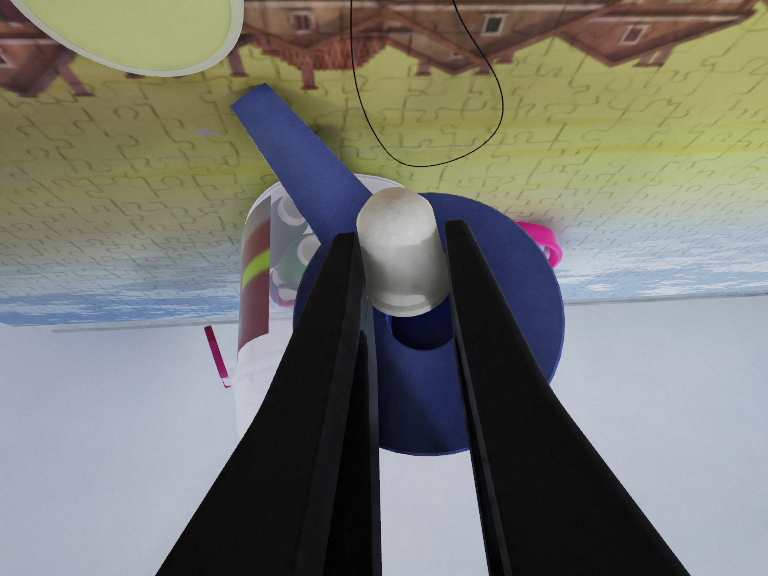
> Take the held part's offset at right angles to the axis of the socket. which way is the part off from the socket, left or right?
left
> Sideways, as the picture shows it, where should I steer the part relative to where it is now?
Further right
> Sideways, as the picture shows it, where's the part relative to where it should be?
Too far left
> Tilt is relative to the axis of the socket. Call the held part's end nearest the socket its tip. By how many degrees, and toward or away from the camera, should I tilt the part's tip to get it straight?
19 degrees, away from the camera.
